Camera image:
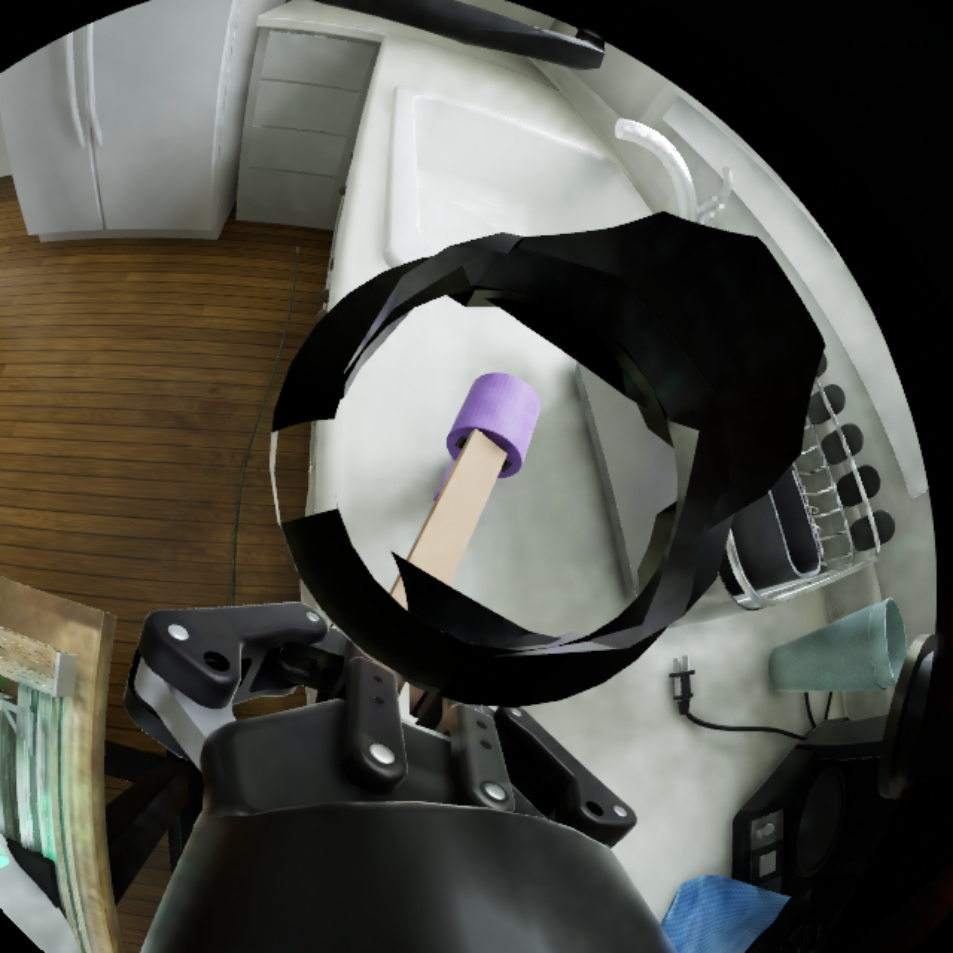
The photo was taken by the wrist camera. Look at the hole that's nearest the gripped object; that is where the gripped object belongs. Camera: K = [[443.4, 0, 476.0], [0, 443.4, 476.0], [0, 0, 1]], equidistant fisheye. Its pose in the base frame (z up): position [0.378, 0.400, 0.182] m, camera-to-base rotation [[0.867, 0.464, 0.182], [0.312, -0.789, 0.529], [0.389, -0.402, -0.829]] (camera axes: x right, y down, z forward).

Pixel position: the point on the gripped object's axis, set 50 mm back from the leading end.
x=451, y=522
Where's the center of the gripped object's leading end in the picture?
x=489, y=443
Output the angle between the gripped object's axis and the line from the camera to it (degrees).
53.5°
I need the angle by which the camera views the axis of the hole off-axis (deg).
55.1°
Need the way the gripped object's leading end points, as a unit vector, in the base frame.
[0.05, 1.00, 0.01]
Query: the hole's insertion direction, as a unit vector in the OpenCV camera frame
[0.31, -0.79, 0.53]
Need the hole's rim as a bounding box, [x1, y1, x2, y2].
[458, 438, 508, 469]
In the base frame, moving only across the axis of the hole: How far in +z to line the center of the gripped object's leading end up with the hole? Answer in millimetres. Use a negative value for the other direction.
-14.1
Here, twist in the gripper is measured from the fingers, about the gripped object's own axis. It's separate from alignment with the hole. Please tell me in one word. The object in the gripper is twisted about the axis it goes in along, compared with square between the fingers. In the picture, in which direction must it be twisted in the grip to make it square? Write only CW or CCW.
CCW
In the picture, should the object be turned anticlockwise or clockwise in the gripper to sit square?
anticlockwise
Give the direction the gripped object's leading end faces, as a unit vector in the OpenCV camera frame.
[0.36, -0.77, 0.53]
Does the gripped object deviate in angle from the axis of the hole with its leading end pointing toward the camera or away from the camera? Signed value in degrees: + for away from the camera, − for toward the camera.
0.0
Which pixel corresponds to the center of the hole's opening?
x=483, y=454
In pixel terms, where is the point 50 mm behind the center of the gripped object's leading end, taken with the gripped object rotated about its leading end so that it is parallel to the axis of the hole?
x=457, y=524
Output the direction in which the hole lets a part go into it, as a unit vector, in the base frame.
[0.00, 1.00, 0.00]
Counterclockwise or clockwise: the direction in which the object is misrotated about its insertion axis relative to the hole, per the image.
clockwise
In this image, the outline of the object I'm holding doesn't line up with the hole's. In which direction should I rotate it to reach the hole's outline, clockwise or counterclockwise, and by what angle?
Counterclockwise, 11.7°.
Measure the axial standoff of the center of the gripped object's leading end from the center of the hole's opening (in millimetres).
1.9 mm
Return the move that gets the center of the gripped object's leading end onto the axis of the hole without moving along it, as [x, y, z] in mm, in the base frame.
[2.3, 0.0, -14.1]
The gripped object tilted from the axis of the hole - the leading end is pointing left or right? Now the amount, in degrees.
right, 3.1°
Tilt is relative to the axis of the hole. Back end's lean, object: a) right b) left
b
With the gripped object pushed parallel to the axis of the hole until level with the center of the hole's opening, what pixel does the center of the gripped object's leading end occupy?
x=490, y=440
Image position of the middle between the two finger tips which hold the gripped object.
x=398, y=636
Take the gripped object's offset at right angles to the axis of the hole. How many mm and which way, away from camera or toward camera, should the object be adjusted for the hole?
14.3 mm away from the camera.
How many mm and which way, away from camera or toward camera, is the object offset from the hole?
14.3 mm toward the camera.
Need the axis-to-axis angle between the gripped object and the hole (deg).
3.1°
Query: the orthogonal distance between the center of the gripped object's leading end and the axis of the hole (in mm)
14.3 mm
